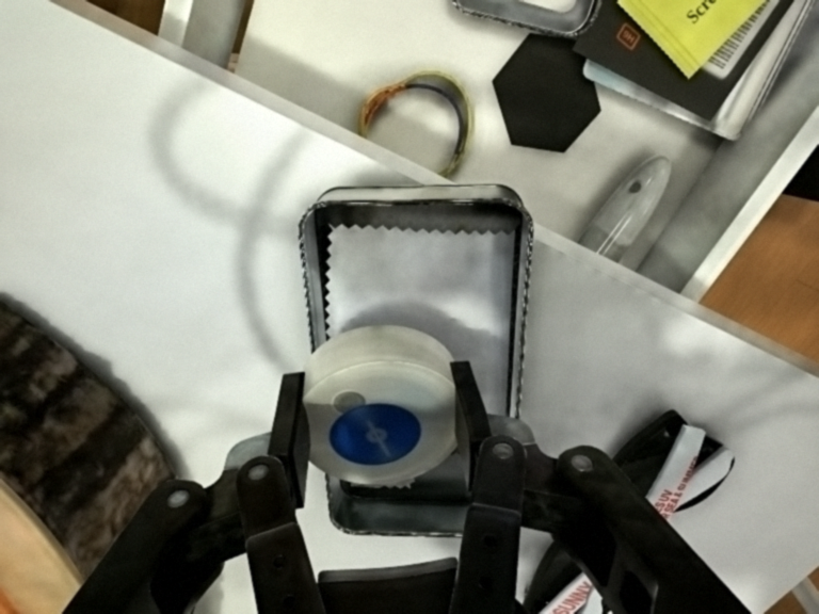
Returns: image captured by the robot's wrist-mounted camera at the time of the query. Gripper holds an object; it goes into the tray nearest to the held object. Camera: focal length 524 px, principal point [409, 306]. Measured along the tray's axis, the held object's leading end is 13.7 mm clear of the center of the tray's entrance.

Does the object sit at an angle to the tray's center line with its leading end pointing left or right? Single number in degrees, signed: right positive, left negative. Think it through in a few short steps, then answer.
Leading end at [379, 387]
20 mm back along its center line: [383, 428]
If it were straight, that would be at [372, 421]
The difference has a component of 10.8 px right
At about 3.11 px/mm, that's 10.8 / 3.11 = 3.5 mm
Its tail end leans asin(3.5 / 20) = 10° that way, so its leading end points left
Final answer: -10
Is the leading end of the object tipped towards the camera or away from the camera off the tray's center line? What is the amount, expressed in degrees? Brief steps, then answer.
If it were straight, the object would be seen about 34° from end-on
It's seen about 42° from end-on
Its tail end leans 42 - 34 = 8° away from the camera, so its leading end points towards the camera
Final answer: towards, 8°
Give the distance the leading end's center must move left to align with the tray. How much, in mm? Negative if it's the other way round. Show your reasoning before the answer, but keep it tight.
Leading end at [379, 387], tray at [417, 394]
Gap along the axis ≈ 13.7 mm
Pushed straight in, it lands at [383, 367]
Its miss has a component of 36.9 px left
Scale that way ≈ 2.61 px/mm
Offset = 36.9 / 2.61 = 14.1 mm
Final answer: -14.1
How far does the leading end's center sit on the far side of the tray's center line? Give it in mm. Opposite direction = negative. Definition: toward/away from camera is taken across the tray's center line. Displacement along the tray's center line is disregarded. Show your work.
Leading end at [379, 387], tray at [417, 394]
Gap along the axis ≈ 13.7 mm
Pushed straight in, it lands at [383, 367]
Its miss has a component of 22.2 px towards the camera
Scale that way ≈ 2.23 px/mm
Offset = 22.2 / 2.23 = 10.0 mm
Final answer: -10.0
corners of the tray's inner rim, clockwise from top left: [298, 205], [532, 203], [507, 537], [334, 532]
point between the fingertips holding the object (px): [378, 384]
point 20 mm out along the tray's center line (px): [414, 426]
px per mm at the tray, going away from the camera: 2.2
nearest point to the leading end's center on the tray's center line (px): [415, 415]
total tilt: 13°
